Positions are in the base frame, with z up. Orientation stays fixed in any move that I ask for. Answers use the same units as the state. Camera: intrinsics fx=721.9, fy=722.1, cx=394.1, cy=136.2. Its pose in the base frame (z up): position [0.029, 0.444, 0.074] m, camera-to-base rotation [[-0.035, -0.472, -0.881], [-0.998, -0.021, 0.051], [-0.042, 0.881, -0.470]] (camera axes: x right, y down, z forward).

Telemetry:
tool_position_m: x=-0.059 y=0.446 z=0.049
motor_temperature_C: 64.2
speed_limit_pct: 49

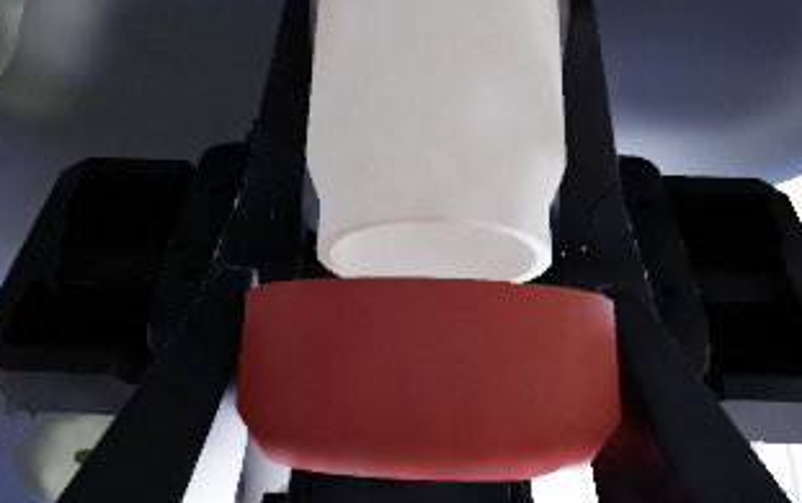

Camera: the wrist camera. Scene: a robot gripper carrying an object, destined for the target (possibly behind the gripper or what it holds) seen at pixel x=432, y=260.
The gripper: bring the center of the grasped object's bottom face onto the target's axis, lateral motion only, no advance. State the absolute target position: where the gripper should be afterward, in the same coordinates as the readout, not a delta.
x=-0.076 y=0.445 z=0.049
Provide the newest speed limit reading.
49%
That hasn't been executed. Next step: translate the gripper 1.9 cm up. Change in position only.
x=0.000 y=0.000 z=0.019
